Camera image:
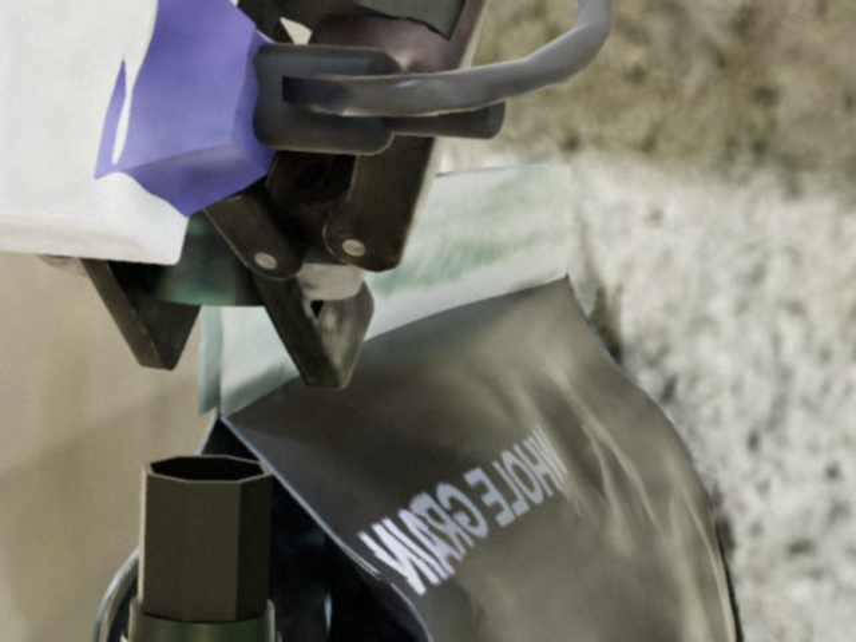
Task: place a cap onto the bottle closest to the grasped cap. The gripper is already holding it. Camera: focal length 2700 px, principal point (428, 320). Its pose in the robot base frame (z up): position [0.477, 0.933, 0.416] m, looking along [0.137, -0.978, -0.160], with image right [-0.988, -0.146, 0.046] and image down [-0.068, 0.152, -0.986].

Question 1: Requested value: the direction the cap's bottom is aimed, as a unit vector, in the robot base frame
[-0.01, 0.00, -1.00]
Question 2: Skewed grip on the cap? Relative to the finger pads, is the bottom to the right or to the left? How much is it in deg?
0°
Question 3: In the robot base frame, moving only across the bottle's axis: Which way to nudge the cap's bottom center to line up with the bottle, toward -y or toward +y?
-y
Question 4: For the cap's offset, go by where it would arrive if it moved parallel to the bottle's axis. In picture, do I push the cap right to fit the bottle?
No
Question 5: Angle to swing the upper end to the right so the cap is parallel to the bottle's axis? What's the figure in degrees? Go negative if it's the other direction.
1
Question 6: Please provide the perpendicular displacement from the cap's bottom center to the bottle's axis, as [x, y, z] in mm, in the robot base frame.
[4.0, -5.5, 0.0]
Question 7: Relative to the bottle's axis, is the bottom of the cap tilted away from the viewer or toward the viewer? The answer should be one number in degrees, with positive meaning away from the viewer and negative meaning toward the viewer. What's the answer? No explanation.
0
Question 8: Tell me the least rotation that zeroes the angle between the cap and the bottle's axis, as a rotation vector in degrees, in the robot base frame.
[0, -1, 0]
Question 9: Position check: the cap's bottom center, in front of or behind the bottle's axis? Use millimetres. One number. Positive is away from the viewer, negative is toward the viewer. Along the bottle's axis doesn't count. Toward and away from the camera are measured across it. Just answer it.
-6.2
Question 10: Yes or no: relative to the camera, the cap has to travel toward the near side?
No
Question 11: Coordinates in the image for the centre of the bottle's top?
(207, 468)
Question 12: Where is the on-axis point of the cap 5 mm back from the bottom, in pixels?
(228, 266)
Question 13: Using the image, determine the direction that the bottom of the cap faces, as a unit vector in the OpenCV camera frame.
[-0.04, 0.99, 0.16]
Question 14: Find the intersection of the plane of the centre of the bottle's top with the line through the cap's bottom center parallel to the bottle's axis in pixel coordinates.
(221, 476)
